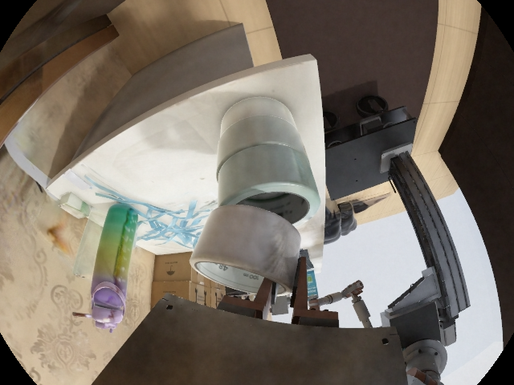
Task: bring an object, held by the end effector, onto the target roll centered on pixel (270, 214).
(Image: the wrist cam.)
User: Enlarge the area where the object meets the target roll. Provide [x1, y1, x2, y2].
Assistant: [150, 80, 390, 320]
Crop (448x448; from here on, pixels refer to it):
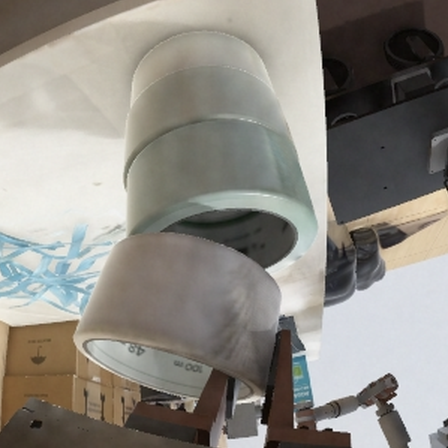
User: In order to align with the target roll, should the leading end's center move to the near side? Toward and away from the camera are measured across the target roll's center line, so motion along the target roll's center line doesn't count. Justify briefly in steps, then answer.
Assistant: Leading end at (193, 285), target roll at (223, 250)
Gap along the axis ≈ 19.8 mm
Pushed straight on, it lands at (189, 251)
Its miss has a component of 3.3 px to the near side
Scale that way ≈ 0.86 px/mm
Offset = 3.3 / 0.86 = 3.8 mm
Answer: No
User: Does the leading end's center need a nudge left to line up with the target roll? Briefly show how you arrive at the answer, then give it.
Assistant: Leading end at (193, 285), target roll at (223, 250)
Gap along the axis ≈ 19.8 mm
Pushed straight on, it lands at (189, 251)
Its miss has a component of 33.7 px left
Scale that way ≈ 1.87 px/mm
Offset = 33.7 / 1.87 = 18.0 mm
Answer: No
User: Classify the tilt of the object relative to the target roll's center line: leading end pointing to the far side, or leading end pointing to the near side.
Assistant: Far side
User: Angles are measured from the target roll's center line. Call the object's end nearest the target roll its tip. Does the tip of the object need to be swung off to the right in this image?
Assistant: No.
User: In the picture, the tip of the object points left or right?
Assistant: right
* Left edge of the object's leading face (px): (112, 270)
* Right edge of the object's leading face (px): (281, 300)
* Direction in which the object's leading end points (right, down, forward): [0.24, -0.75, 0.62]
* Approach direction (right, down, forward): [-0.09, -0.83, 0.56]
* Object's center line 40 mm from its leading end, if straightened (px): (200, 363)
